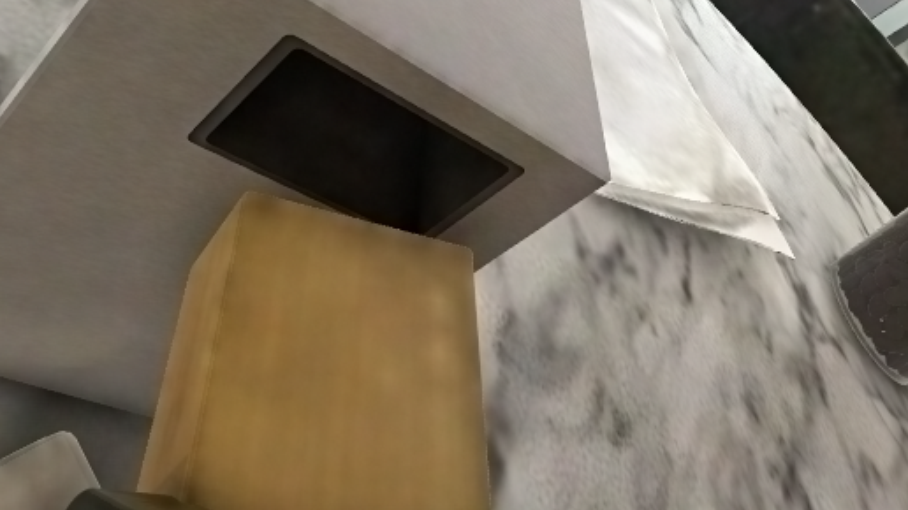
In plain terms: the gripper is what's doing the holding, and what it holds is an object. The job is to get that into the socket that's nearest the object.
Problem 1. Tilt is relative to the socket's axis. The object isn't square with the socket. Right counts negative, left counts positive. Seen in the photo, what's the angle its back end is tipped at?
-5°
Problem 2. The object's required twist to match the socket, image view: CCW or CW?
CW
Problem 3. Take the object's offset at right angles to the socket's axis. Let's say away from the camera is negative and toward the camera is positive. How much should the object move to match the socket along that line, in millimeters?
+7.8 mm
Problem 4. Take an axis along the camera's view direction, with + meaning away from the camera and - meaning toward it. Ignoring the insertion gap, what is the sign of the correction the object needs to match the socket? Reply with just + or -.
-
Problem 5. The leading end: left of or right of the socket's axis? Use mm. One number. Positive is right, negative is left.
-1.0
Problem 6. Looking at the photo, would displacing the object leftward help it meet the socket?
No
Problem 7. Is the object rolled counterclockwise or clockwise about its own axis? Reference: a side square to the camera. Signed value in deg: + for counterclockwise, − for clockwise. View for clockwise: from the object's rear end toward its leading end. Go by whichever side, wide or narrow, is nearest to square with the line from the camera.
-23
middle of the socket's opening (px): (363, 155)
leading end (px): (336, 255)
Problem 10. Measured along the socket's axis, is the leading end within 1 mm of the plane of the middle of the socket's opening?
no
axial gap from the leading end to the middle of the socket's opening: 7.3 mm
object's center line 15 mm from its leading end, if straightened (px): (310, 402)
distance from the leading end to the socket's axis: 7.9 mm
